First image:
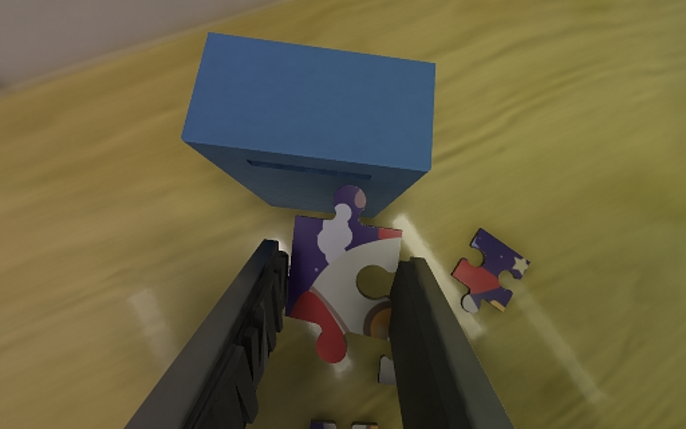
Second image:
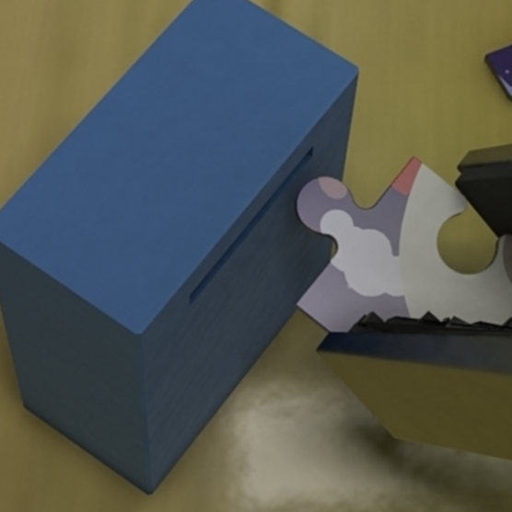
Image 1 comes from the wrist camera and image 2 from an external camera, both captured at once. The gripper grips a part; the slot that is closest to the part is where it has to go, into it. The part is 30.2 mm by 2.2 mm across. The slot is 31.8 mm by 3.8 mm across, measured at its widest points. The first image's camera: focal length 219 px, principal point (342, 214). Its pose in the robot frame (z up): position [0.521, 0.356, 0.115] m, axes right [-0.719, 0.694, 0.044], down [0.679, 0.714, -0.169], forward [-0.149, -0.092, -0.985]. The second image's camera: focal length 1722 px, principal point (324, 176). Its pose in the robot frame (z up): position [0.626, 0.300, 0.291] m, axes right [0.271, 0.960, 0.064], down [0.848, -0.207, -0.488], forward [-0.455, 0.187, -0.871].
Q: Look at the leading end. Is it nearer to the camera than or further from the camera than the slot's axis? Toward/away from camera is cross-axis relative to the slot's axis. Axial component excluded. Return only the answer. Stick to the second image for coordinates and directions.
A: further

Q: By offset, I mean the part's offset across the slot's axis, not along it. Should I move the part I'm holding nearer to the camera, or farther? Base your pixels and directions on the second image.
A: I should move it nearer.

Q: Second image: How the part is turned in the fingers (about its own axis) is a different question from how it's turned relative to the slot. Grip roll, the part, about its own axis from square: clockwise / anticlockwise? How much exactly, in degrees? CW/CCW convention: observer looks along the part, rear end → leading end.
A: anticlockwise, 12°

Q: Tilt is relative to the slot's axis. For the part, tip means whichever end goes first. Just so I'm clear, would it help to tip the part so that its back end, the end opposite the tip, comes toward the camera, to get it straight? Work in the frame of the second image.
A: Yes

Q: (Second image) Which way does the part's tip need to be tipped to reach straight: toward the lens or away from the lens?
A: Away from the lens, by 12°.

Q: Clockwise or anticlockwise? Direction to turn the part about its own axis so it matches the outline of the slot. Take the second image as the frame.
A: clockwise

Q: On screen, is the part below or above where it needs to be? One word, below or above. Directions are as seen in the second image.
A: above

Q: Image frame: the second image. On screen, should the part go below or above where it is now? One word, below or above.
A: below
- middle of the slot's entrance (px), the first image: (310, 170)
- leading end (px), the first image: (351, 184)
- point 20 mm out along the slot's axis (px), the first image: (298, 247)
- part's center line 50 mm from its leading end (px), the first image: (330, 356)
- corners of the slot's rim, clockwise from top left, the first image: (245, 159), (372, 175), (369, 180), (251, 165)
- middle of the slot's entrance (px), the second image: (252, 224)
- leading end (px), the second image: (301, 188)
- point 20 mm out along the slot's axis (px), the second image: (362, 295)
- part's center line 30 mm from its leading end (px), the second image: (452, 308)
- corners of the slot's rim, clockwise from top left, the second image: (313, 144), (312, 157), (189, 306), (189, 295)
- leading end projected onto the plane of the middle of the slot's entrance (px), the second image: (294, 183)
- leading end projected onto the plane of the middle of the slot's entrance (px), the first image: (352, 180)
